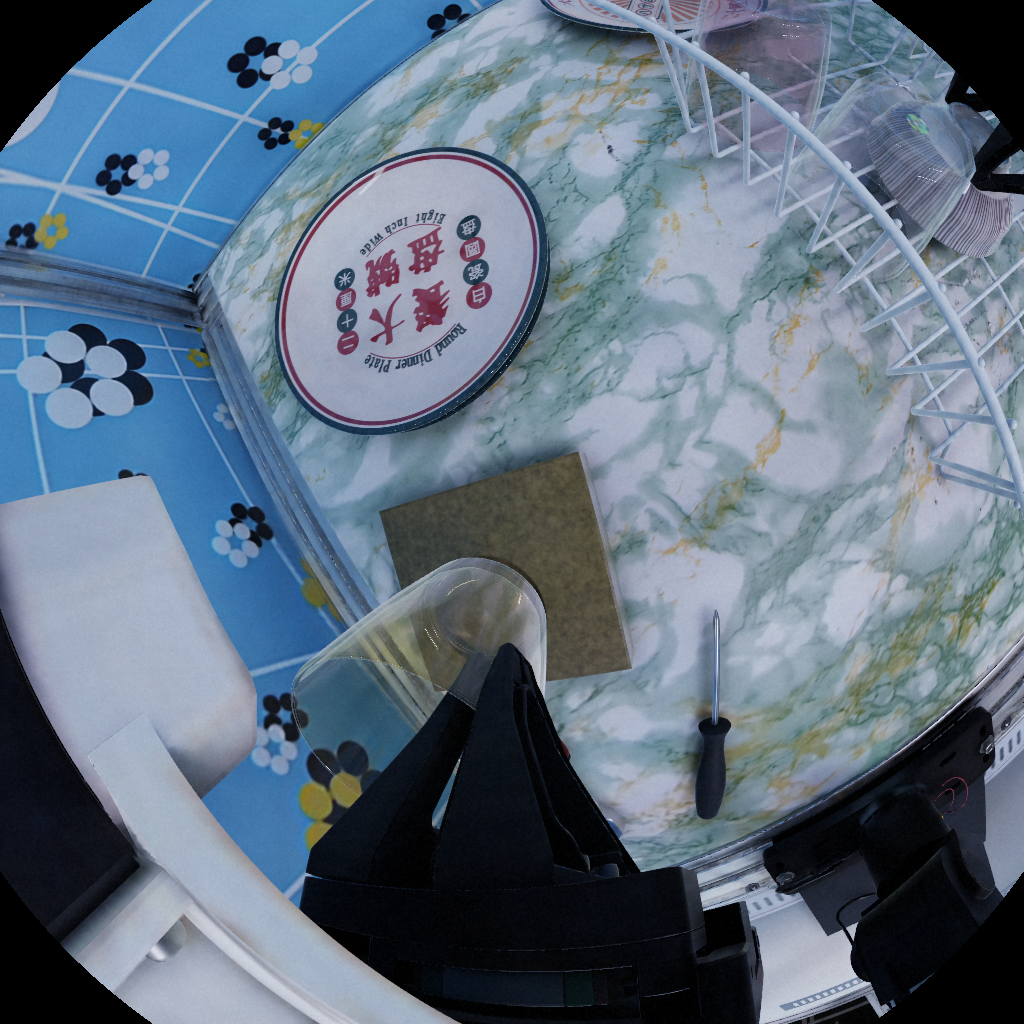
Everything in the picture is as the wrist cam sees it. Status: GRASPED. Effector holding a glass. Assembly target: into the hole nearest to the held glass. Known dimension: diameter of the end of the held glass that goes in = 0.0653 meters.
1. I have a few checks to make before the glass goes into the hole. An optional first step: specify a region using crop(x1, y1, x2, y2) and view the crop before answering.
crop(250, 440, 630, 820)
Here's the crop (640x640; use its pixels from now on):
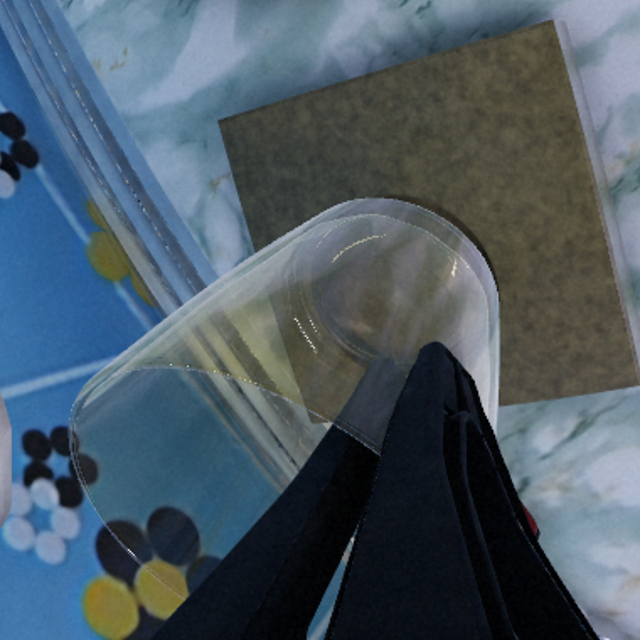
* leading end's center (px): (392, 294)
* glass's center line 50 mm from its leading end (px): (330, 405)
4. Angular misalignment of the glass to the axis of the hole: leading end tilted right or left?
left
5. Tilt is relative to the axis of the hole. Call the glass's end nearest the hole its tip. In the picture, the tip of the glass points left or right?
left
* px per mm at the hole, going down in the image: 2.8
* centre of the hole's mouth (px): (400, 293)
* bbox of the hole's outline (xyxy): [311, 194, 499, 383]
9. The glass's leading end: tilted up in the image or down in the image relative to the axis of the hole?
up
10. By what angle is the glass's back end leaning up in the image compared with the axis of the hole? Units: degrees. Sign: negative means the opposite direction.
-11.5
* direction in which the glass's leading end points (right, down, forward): [0.22, -0.30, 0.93]
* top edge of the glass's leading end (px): (383, 196)
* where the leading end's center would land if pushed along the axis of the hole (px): (427, 262)
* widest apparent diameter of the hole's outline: 200 px
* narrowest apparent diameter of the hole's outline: 175 px
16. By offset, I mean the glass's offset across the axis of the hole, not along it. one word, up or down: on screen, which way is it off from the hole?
up
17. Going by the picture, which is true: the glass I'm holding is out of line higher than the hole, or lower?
higher
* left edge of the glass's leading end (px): (294, 285)
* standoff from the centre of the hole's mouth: 31.2 mm
